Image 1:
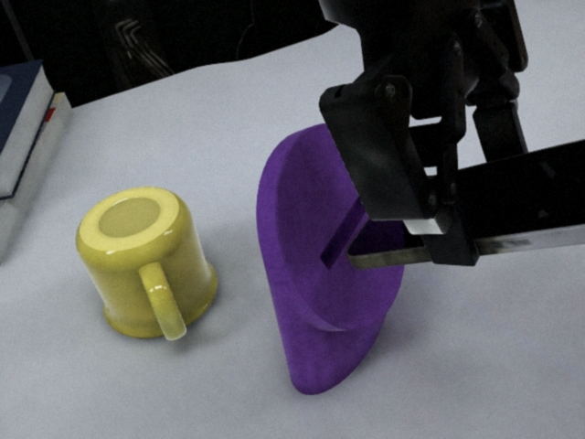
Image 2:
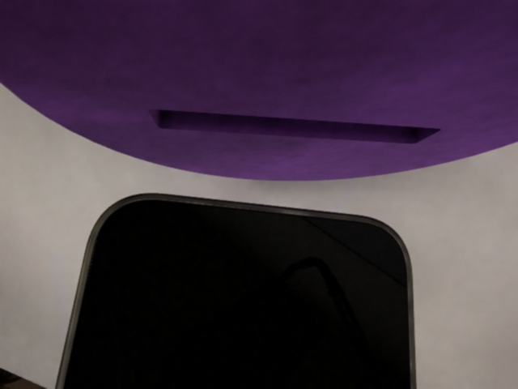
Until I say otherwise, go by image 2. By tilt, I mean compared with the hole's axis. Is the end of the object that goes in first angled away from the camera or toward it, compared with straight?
away

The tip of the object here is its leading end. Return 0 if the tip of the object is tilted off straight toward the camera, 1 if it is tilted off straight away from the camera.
1

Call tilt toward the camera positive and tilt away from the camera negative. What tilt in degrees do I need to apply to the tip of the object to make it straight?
+3°

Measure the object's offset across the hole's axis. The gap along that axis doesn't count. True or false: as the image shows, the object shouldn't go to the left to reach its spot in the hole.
True

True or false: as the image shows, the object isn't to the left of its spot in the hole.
False

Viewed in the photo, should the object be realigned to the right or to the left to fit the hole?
Right

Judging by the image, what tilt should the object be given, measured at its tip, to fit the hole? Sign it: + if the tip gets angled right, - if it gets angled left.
-3°

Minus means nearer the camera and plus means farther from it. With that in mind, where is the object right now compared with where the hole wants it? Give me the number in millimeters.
-3.7 mm

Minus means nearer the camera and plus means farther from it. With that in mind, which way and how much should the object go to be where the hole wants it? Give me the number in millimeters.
+3.7 mm

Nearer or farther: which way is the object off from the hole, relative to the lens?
Nearer
